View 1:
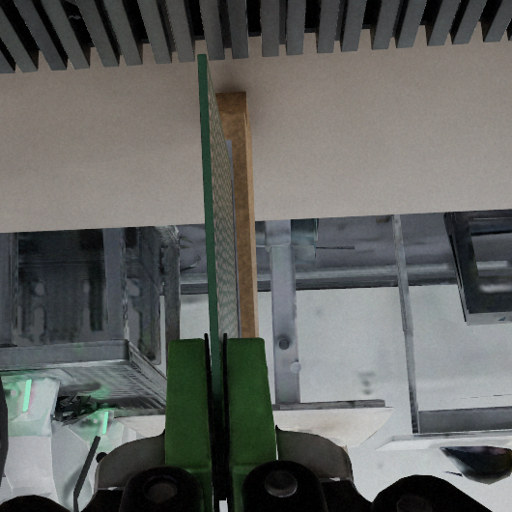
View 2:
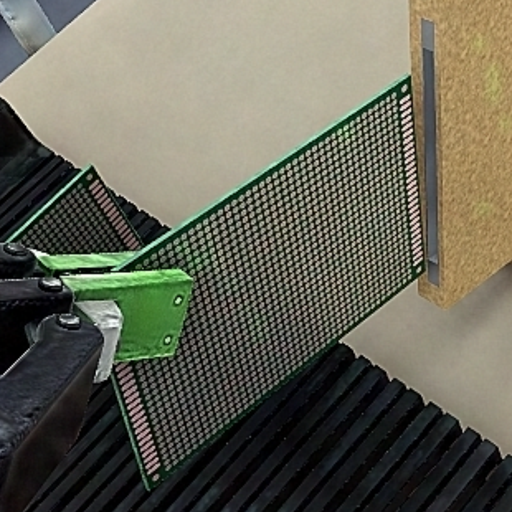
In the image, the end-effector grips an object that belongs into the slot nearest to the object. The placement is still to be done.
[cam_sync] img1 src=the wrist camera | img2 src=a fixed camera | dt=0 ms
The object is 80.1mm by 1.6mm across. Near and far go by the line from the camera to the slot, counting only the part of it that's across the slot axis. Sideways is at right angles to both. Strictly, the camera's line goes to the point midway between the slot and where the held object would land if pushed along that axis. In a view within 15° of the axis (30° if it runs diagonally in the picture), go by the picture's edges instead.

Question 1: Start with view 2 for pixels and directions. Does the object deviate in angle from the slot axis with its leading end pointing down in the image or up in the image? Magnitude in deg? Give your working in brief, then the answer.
Leading end at (417, 178)
50 mm back along its center line: (305, 260)
If it were straight, that would be at (305, 253)
The difference has a component of 5.7 px down in the image
At about 3.38 px/mm, that's 5.7 / 3.38 = 1.7 mm
Its tail end leans asin(1.7 / 50) = 2° that way, so its leading end points up in the image
Answer: 2° up
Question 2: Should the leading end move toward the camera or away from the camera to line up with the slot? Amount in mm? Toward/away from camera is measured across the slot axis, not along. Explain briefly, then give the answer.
Leading end at (417, 178), slot at (430, 162)
Gap along the axis ≈ 5.4 mm
Pushed straight in, it lands at (428, 170)
Its miss has a component of 6.5 px away from the camera
Scale that way ≈ 1.92 px/mm
Offset = 6.5 / 1.92 = 3.4 mm
Answer: 3.4 mm toward
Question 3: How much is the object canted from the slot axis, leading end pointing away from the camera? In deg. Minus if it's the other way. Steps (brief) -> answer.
If it were straight, the object would be seen about 53° from end-on
It's seen about 56° from end-on
Its tail end leans 56 - 53 = 3° away from the camera, so its leading end points toward the camera
Answer: -3
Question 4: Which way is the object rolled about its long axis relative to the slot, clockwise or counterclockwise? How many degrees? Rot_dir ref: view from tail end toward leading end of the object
0°
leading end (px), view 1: (233, 285)
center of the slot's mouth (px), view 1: (231, 295)
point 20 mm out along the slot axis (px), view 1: (229, 299)
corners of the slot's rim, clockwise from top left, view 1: (218, 171), (231, 170), (244, 417), (231, 417)
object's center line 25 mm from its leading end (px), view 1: (230, 284)
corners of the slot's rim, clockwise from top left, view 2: (422, 47), (433, 51), (437, 264), (428, 259)
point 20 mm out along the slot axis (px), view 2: (388, 190)
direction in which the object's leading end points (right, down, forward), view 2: [0.75, -0.47, 0.47]
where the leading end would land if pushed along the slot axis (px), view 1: (233, 284)
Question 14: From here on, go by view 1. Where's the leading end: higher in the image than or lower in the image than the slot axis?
higher
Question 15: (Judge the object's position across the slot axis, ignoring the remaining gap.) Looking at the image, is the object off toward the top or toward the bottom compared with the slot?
It's off toward the top of the image.
